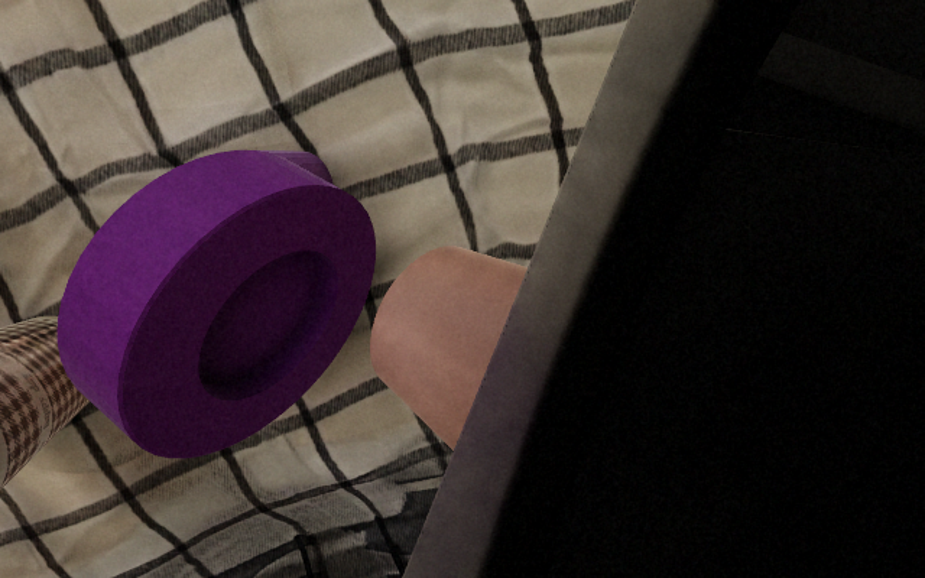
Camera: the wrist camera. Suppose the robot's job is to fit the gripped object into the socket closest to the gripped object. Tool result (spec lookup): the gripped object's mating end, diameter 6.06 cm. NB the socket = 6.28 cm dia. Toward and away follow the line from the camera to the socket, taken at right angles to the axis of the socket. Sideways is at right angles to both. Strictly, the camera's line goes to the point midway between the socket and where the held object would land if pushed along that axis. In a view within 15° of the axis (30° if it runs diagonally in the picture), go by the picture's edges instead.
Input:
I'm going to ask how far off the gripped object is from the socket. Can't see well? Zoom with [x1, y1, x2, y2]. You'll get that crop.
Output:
[110, 100, 560, 550]
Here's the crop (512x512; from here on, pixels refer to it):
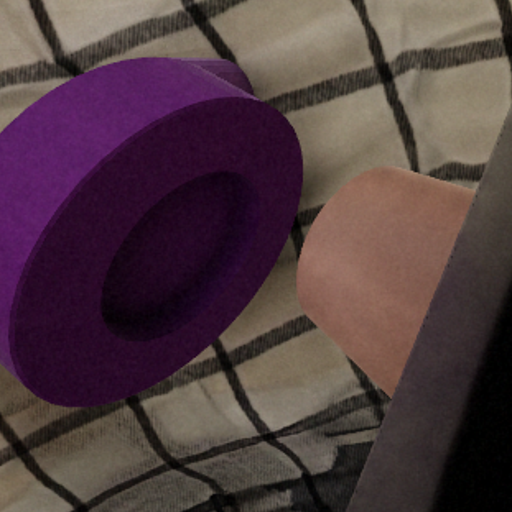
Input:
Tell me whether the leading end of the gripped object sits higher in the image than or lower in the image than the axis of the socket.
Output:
higher
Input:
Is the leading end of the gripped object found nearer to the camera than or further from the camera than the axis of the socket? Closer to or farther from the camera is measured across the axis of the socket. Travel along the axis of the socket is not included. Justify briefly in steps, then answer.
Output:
Leading end at (362, 246), socket at (190, 257)
Gap along the axis ≈ 41.0 mm
Pushed straight in, it lands at (271, 189)
Its miss has a component of 25.4 px further from the camera
Scale that way ≈ 1.59 px/mm
Offset = 25.4 / 1.59 = 16.0 mm
Answer: further
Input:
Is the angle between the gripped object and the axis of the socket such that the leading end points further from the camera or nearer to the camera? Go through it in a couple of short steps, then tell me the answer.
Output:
If it were straight, the gripped object would be seen about 70° from end-on
It's seen about 53° from end-on
Its back end leans 70 - 53 = 17° nearer to the camera, so its leading end points further from the camera
Answer: further
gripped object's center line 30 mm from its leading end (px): (430, 285)
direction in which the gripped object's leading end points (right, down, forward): [-0.73, -0.37, 0.57]
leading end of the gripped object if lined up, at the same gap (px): (287, 326)
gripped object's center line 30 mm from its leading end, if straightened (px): (437, 292)
